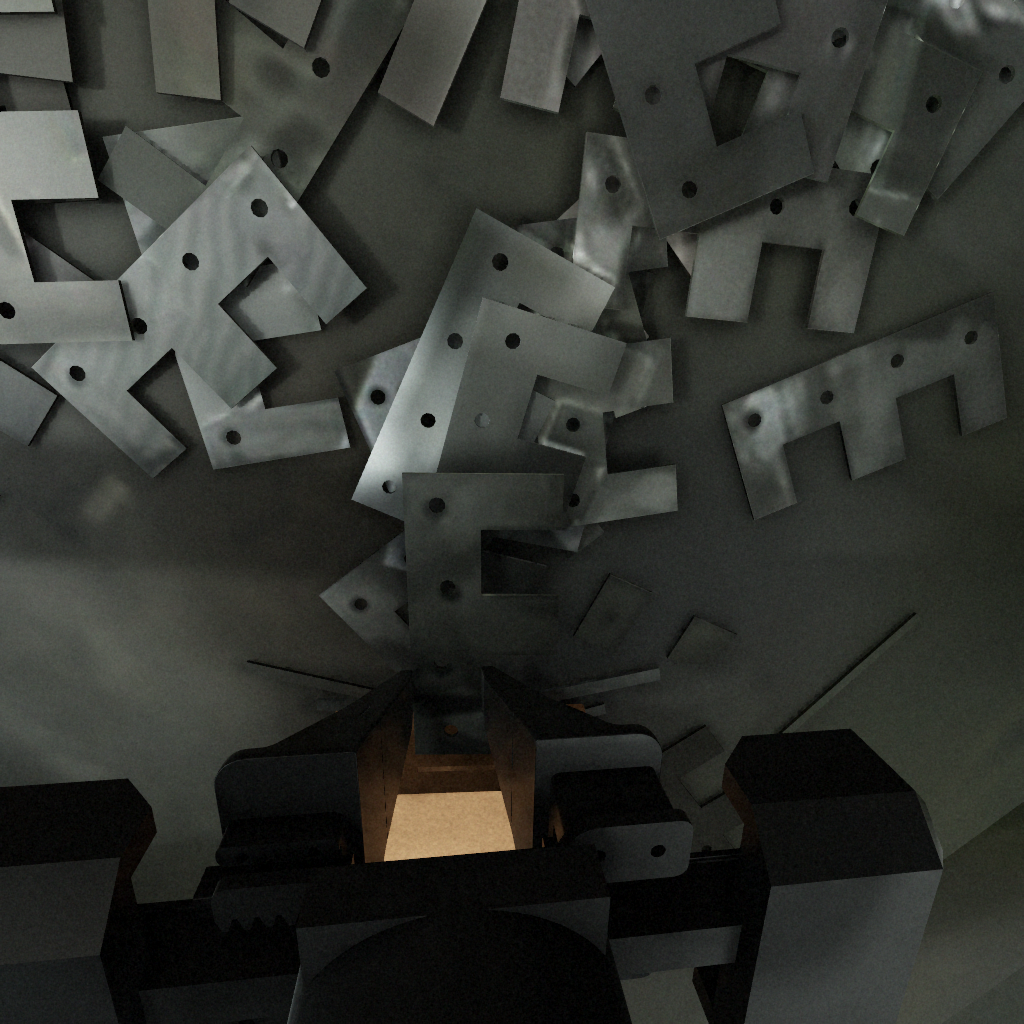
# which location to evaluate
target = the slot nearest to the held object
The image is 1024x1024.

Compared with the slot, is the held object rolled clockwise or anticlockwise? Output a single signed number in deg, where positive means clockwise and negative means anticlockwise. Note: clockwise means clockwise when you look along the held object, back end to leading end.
+3.4
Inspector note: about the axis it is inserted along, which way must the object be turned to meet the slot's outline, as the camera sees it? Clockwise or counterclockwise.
counterclockwise
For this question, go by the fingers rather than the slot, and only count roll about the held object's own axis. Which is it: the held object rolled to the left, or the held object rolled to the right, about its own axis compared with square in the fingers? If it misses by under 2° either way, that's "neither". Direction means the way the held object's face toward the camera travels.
left
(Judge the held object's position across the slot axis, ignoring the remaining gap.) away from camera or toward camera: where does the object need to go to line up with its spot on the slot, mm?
away from camera, 5 mm
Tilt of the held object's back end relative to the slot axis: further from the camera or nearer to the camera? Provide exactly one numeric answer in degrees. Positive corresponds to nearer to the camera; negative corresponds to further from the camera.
-1.2
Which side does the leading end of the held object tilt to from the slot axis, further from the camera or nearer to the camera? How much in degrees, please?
1.2° nearer
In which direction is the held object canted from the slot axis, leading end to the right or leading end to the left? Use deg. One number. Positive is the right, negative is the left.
+0.9
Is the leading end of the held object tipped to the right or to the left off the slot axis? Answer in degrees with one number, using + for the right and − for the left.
+0.9
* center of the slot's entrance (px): (484, 767)
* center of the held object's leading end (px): (484, 753)
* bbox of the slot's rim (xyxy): [417, 763, 551, 772]
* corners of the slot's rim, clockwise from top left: (417, 767), (550, 763), (551, 767), (417, 772)
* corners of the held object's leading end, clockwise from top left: (415, 751), (552, 751), (552, 754), (415, 754)
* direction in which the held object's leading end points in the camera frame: [-0.01, 0.95, 0.30]
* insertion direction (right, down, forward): [-0.03, 0.95, 0.32]
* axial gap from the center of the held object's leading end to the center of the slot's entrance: 11 mm
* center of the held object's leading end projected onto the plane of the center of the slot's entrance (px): (483, 778)
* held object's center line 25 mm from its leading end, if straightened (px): (485, 693)
